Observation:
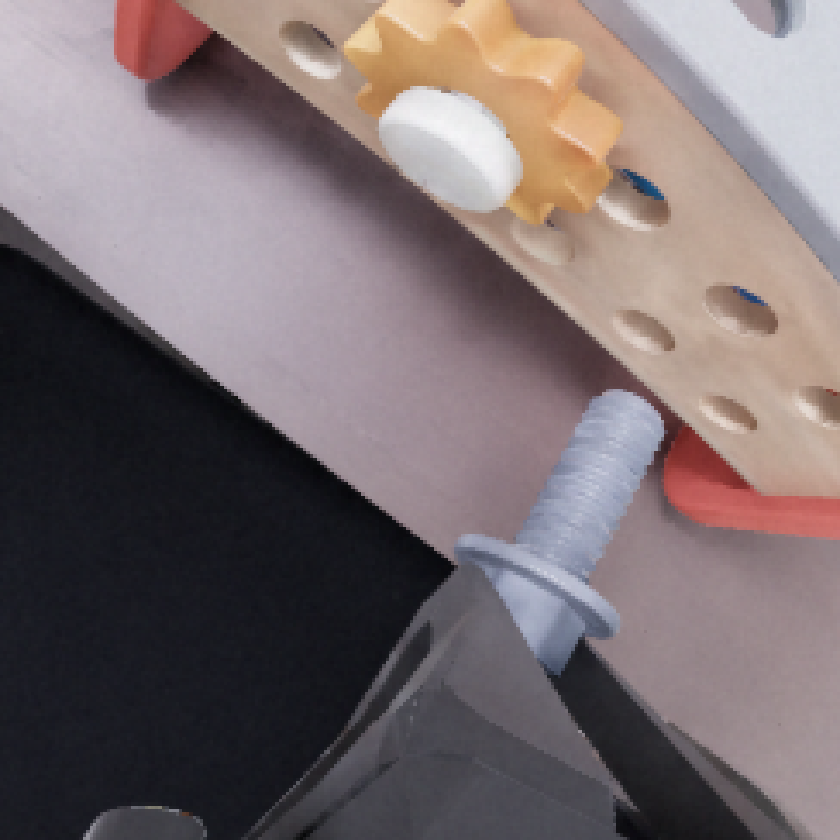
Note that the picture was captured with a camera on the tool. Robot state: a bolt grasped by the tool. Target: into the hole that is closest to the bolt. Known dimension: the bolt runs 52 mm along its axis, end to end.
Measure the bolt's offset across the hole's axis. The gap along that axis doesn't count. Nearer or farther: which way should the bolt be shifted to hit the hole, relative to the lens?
Farther
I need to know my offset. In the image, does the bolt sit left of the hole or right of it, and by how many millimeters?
Left of it, 10 mm
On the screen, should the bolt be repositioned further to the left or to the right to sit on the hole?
It should be repositioned further to the right.
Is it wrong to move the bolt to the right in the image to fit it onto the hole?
No
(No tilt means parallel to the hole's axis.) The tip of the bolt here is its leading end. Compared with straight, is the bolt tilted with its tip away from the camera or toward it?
It's tilted with its tip away from the camera.
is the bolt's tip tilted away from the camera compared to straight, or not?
yes
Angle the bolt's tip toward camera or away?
toward
